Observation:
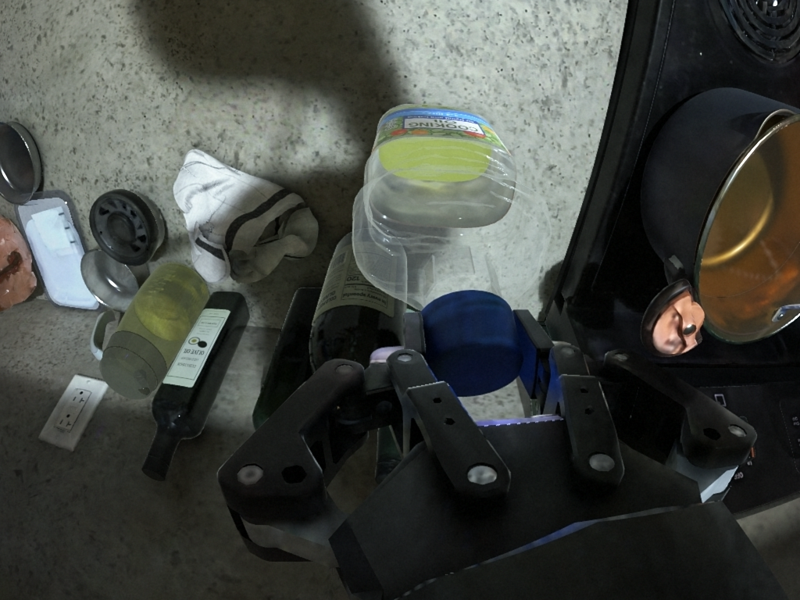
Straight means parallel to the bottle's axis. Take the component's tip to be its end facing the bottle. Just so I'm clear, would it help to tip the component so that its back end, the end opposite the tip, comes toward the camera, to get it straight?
Yes
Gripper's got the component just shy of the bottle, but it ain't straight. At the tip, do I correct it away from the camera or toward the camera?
Away
